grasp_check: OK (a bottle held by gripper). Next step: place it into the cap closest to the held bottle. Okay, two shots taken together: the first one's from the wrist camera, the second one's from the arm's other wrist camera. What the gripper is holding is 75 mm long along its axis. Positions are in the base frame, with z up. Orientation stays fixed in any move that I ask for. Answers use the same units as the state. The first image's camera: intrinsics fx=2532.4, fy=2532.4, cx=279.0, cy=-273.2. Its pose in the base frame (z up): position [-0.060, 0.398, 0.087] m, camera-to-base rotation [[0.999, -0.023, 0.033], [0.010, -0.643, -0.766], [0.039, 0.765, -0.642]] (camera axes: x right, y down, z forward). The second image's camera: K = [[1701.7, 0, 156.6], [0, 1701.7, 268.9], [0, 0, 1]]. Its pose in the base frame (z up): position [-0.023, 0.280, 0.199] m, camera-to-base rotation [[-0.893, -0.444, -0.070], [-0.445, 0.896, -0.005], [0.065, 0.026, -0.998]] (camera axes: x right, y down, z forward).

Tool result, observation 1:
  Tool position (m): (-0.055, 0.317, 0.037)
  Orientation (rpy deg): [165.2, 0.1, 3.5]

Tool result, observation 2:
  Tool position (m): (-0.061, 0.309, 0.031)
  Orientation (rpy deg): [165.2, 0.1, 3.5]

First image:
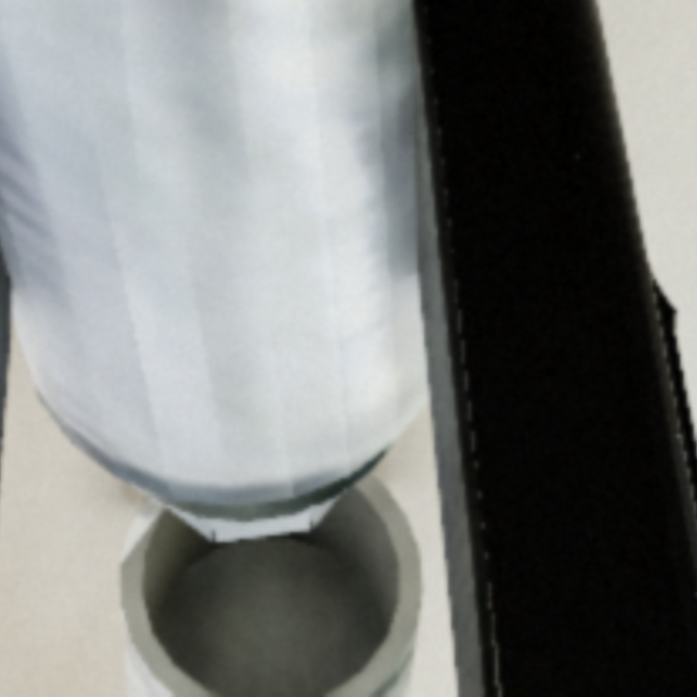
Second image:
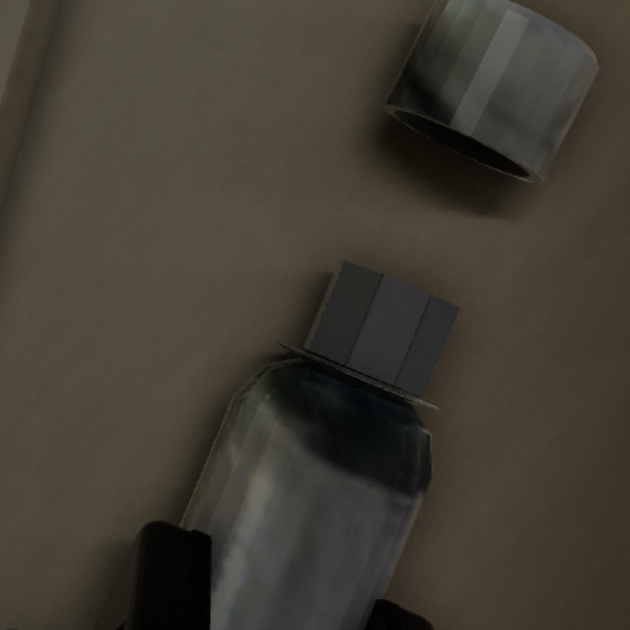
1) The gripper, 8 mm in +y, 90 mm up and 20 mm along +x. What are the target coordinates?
(-0.041, 0.317, 0.121)
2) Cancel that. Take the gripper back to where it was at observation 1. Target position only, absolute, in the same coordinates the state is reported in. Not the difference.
(-0.055, 0.317, 0.037)
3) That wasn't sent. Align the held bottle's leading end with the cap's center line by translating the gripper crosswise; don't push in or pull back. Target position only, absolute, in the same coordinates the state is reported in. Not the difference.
(-0.060, 0.309, 0.033)
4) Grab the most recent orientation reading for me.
[165.2, 0.1, 3.5]
